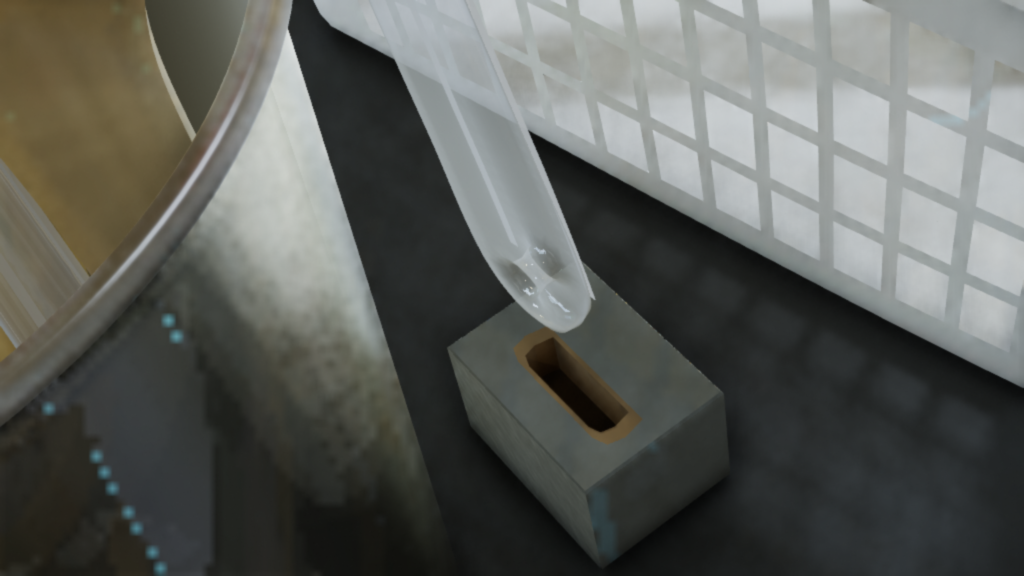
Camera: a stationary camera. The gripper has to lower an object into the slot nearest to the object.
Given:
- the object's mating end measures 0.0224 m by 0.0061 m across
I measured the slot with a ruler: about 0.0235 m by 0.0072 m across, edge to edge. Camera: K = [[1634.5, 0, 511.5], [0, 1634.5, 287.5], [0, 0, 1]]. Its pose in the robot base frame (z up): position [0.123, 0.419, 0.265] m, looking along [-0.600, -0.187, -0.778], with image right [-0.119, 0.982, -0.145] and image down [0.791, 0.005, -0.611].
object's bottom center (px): [551, 316]
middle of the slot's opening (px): [574, 384]
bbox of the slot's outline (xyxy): [526, 340, 626, 429]
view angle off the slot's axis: 35°
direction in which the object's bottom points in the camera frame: [0.26, 0.61, 0.75]
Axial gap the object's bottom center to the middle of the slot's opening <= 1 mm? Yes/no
no
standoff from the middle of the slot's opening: 22 mm
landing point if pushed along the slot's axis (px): [567, 392]
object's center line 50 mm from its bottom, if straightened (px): [507, 107]
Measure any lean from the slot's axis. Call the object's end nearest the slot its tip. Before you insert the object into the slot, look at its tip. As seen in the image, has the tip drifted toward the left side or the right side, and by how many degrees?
The right side, 7 degrees
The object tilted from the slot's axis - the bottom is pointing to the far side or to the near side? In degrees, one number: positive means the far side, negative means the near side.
-2
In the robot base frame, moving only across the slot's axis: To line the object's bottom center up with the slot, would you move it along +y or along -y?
+y
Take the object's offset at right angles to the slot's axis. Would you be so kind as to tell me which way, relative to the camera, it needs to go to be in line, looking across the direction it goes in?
Away from the camera
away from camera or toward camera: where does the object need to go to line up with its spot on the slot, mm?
away from camera, 1 mm
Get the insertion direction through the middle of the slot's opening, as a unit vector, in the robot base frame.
[0.00, 0.00, -1.00]
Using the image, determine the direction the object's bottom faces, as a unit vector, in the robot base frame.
[0.00, 0.12, -0.99]
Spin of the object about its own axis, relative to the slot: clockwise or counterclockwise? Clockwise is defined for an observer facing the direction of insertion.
counterclockwise
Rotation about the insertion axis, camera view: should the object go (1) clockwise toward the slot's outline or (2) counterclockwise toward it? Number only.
1
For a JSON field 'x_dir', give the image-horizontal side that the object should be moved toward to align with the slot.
right
